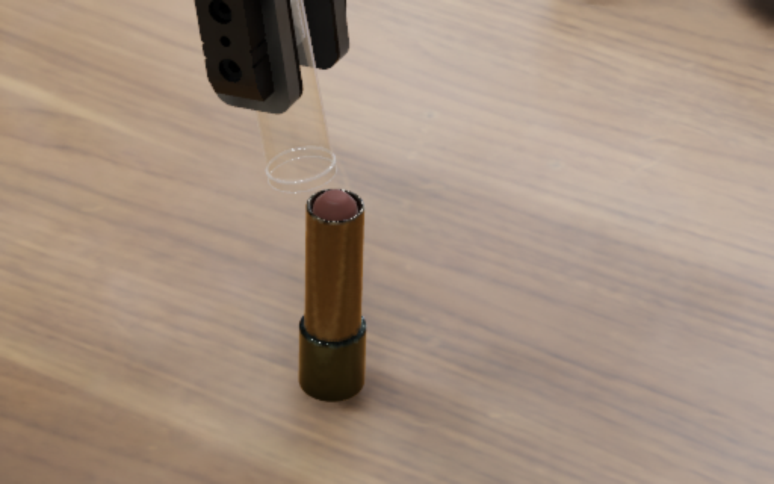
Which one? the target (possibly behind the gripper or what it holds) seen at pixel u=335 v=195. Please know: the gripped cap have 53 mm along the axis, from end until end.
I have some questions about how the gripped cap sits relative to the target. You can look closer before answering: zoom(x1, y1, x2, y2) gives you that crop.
zoom(220, 70, 390, 240)
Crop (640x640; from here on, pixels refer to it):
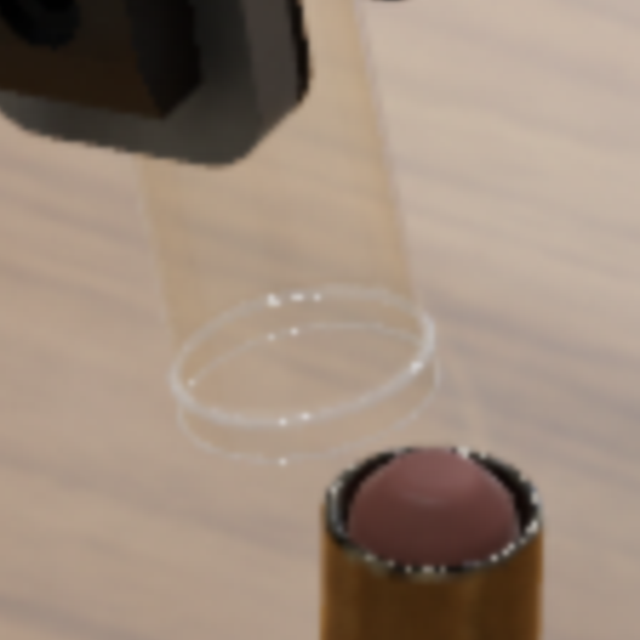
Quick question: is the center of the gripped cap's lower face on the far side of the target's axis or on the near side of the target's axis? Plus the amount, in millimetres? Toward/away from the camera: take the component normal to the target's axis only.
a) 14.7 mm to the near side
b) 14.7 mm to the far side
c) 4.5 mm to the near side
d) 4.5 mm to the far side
d
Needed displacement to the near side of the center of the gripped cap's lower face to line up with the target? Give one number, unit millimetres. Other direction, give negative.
4.5
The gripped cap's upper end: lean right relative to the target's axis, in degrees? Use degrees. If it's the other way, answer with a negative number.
-11
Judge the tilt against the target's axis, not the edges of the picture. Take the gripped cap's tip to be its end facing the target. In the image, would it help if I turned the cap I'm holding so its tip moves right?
No
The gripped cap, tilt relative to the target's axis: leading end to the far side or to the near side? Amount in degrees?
6° to the near side
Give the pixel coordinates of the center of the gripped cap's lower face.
[310, 394]
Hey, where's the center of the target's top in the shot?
[434, 471]
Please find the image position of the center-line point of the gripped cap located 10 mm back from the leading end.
[284, 267]
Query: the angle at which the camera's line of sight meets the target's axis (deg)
54
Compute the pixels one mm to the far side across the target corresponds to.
8.7
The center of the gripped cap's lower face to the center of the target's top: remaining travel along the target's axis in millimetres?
3.0 mm
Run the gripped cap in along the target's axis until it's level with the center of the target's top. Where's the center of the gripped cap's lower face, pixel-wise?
[309, 430]
